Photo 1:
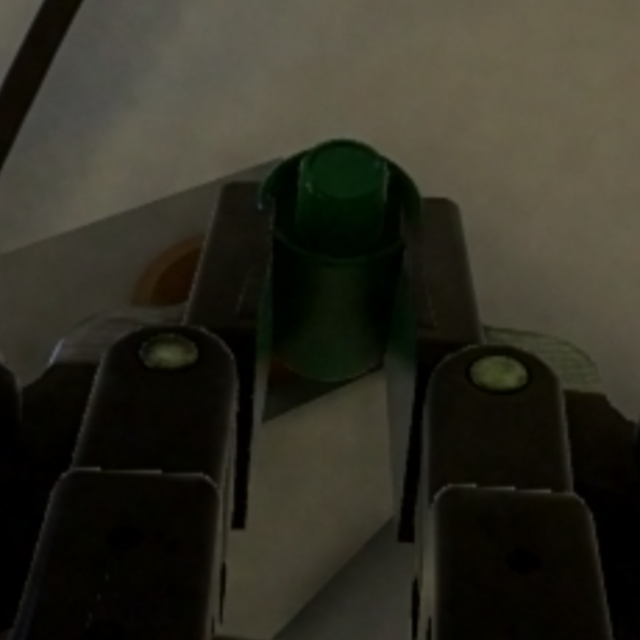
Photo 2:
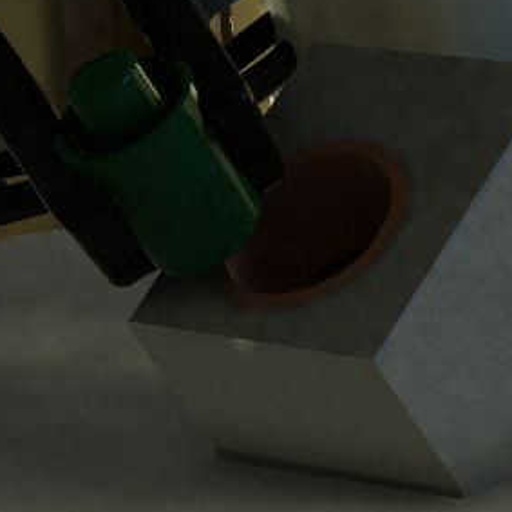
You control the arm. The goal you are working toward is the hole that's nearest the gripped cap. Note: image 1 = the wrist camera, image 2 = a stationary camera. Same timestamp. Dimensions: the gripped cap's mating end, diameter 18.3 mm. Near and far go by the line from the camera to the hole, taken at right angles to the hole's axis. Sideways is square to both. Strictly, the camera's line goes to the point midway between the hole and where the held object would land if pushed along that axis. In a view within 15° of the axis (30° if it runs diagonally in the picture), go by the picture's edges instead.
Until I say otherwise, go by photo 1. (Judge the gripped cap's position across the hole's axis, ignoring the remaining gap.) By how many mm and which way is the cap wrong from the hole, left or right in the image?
10.9 mm right
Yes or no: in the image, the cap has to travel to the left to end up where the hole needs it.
Yes
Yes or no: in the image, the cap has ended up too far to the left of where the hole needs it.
No
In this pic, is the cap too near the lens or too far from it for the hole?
Too near
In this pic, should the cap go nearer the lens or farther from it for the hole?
Farther
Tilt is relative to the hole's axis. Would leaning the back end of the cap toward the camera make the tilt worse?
Yes
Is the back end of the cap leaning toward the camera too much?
Yes
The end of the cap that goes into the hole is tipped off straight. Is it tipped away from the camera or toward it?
away
